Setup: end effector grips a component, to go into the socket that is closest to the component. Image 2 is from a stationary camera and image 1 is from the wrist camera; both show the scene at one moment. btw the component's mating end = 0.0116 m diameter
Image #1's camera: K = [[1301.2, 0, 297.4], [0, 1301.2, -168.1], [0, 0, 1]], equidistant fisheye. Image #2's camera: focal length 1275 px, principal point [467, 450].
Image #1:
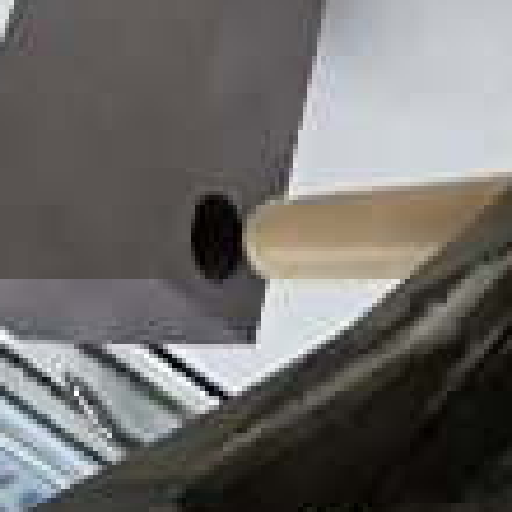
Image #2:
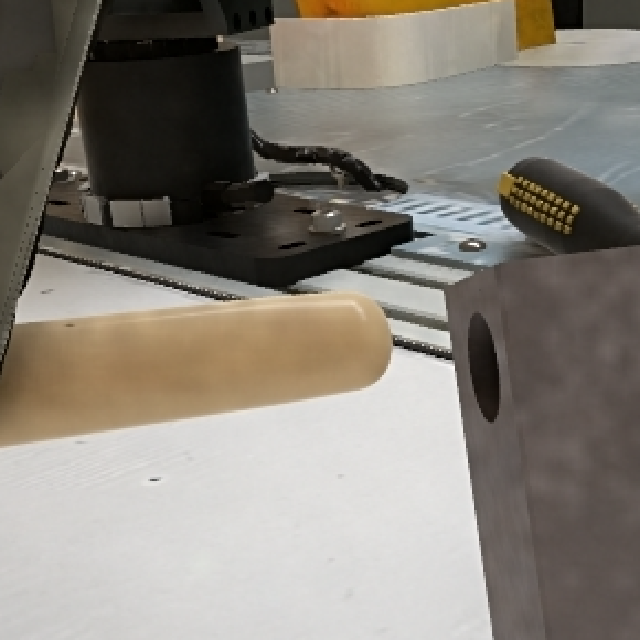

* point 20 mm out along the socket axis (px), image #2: [306, 392]
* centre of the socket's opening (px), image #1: [217, 238]
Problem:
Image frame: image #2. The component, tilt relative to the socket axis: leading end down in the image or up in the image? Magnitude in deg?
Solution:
down, 0.1°
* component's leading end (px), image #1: [254, 241]
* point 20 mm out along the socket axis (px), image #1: [347, 231]
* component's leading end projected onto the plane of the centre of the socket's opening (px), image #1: [179, 245]
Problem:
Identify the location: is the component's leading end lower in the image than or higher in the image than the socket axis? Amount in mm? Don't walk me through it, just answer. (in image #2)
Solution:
higher, 4.7 mm
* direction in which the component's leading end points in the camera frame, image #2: [0.96, -0.15, 0.24]
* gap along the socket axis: 11.6 mm
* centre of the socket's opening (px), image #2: [483, 367]
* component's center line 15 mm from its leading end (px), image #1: [359, 235]
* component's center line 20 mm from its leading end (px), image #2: [194, 361]
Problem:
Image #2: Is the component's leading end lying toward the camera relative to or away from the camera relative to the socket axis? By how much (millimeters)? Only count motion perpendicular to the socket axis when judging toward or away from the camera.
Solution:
toward, 7.4 mm
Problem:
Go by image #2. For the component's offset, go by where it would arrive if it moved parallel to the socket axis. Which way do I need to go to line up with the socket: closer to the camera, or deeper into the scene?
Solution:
Deeper into the scene.
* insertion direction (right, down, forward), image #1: [-0.85, 0.21, 0.48]
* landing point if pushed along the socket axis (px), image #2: [495, 322]
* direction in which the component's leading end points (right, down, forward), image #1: [-0.85, 0.21, 0.48]
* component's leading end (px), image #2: [389, 336]
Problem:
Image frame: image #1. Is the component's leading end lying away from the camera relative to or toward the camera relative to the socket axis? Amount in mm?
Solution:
toward, 8.8 mm
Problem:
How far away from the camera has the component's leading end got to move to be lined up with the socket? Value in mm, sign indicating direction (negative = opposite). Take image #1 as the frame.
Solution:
8.8
